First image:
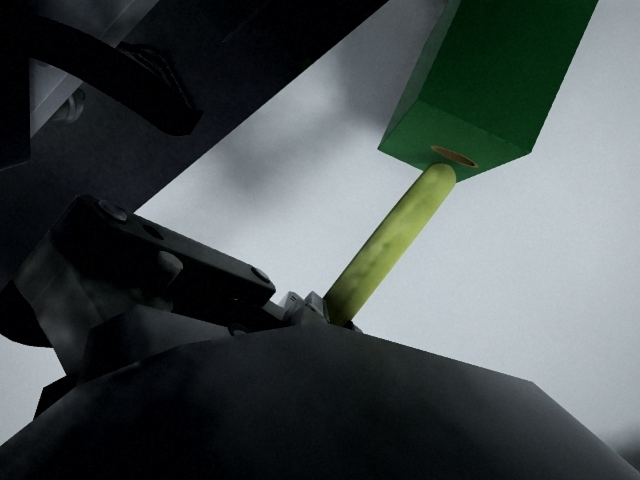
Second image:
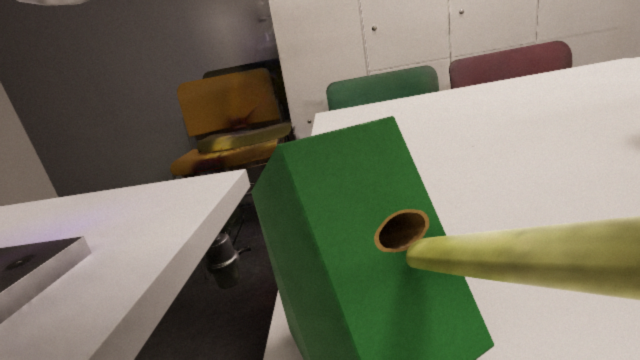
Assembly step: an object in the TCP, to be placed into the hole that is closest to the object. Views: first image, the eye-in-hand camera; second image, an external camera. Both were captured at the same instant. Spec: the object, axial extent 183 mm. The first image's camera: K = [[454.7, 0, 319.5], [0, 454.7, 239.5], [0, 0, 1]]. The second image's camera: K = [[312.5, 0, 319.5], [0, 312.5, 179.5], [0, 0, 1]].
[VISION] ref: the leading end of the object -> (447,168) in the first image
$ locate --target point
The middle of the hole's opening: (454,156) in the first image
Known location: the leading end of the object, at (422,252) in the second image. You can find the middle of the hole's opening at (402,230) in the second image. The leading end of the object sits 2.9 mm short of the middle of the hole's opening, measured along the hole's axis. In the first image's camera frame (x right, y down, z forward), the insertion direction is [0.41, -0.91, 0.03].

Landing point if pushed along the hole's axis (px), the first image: (450,161)
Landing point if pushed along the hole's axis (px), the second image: (415,252)
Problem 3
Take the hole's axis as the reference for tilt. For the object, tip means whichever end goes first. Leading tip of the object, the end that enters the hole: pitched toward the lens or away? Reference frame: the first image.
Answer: Away
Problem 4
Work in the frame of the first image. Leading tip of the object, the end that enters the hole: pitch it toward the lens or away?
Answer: Toward the lens
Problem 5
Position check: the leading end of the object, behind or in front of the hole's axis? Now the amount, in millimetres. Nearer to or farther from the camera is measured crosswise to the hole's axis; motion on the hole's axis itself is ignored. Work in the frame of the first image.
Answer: 7 mm behind
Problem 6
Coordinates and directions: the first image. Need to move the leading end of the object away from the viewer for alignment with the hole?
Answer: No
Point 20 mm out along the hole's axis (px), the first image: (432,205)
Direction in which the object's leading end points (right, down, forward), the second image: [-0.10, 0.22, 0.97]
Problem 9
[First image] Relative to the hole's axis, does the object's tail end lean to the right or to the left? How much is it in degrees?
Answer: 13 degrees left
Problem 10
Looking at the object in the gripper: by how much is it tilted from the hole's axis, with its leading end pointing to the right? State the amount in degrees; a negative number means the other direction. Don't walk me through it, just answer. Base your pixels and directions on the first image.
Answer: 13
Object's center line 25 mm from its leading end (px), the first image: (408,218)
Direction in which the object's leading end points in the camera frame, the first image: [0.62, -0.78, 0.07]
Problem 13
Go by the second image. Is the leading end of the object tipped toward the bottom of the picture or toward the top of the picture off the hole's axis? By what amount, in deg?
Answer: 2 degrees up
